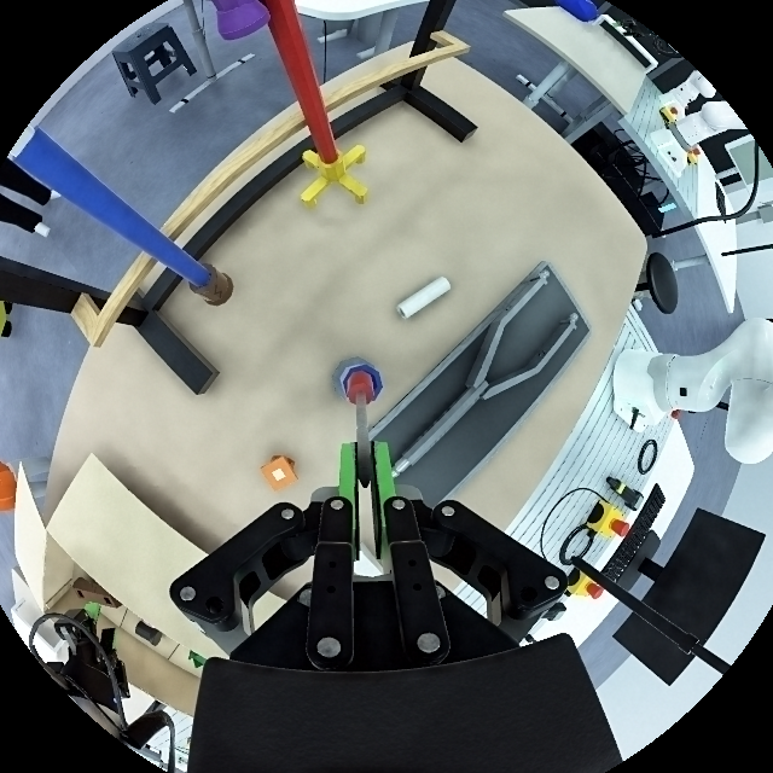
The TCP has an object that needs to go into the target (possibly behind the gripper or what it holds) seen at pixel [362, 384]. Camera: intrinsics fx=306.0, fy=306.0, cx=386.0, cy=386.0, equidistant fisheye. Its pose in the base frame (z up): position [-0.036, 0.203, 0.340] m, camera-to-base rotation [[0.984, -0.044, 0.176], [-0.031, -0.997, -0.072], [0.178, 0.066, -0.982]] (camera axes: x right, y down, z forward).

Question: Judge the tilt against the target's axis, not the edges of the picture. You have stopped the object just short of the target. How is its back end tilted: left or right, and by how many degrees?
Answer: Left, 4°

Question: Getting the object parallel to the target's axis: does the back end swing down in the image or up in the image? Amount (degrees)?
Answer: up, 23 degrees

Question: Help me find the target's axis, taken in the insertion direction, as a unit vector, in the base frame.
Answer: [0.00, 0.00, -1.00]

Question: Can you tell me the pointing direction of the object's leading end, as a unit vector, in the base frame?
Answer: [0.08, 0.39, -0.91]

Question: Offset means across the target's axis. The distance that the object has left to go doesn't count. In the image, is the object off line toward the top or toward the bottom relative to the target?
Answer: Toward the top

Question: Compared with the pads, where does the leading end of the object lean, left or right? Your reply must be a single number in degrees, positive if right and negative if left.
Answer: -1

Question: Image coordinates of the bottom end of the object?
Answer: (360, 381)

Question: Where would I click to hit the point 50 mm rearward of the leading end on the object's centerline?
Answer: (361, 417)

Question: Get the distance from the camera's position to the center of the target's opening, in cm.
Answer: 24.2 cm

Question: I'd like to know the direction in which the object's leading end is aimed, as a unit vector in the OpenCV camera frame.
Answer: [-0.09, -0.46, 0.88]

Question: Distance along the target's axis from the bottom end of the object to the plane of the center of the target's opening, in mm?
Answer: Unclear when looking along the axis: probably 0 to 12 mm. A look from the side would help.

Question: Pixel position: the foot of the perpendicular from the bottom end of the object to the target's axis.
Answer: (363, 384)

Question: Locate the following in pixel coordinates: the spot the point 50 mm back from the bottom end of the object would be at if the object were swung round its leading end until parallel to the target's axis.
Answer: (367, 385)

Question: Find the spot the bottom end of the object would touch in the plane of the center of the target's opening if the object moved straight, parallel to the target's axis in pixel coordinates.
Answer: (359, 381)
